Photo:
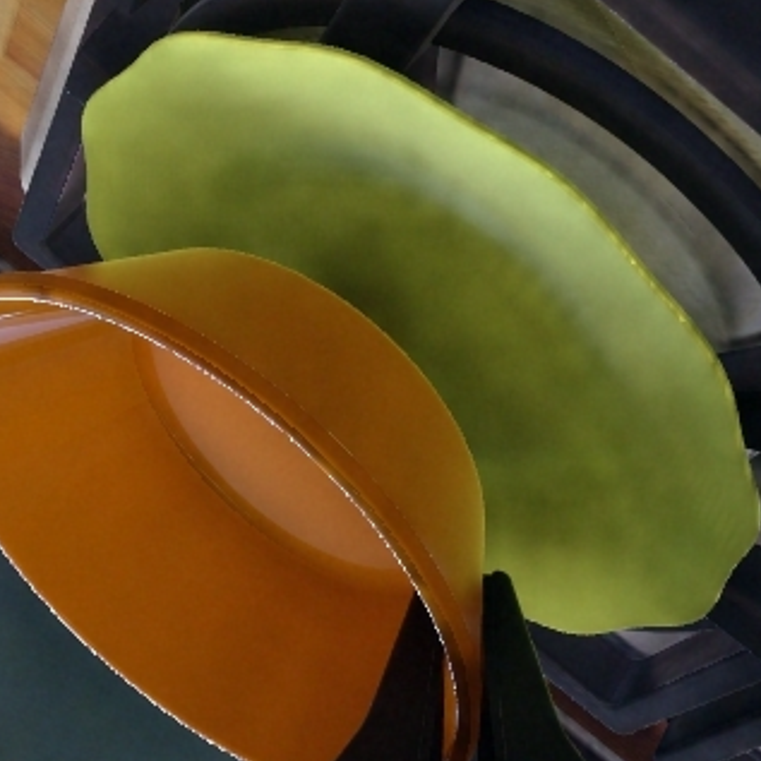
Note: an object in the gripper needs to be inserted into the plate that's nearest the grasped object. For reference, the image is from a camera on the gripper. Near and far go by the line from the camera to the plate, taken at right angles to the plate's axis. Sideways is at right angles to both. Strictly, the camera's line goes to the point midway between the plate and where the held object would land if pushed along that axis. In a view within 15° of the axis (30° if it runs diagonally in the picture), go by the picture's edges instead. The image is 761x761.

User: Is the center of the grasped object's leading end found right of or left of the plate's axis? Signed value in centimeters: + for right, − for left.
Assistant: -0.36

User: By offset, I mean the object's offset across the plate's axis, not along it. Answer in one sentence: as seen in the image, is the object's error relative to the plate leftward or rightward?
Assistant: Its error is leftward.

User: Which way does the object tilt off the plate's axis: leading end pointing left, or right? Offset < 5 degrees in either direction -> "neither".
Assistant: neither

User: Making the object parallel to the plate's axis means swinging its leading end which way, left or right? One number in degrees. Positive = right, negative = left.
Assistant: -2

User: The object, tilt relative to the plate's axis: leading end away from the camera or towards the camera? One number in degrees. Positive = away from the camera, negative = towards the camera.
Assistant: 3

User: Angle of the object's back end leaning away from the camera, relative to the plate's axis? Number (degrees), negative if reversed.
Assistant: -3

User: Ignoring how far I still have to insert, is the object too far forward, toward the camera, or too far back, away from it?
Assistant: It's too far back.

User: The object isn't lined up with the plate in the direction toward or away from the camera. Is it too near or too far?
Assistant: Too far
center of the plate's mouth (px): (384, 368)
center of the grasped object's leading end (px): (309, 418)
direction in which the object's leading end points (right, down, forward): [0.54, -0.63, 0.56]

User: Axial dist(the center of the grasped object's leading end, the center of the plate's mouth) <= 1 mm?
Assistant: no
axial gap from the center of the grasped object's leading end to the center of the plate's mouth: 1.09 cm
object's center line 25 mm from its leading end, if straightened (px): (191, 564)
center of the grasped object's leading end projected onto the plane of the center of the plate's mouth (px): (355, 360)
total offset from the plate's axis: 0.46 cm
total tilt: 4 degrees
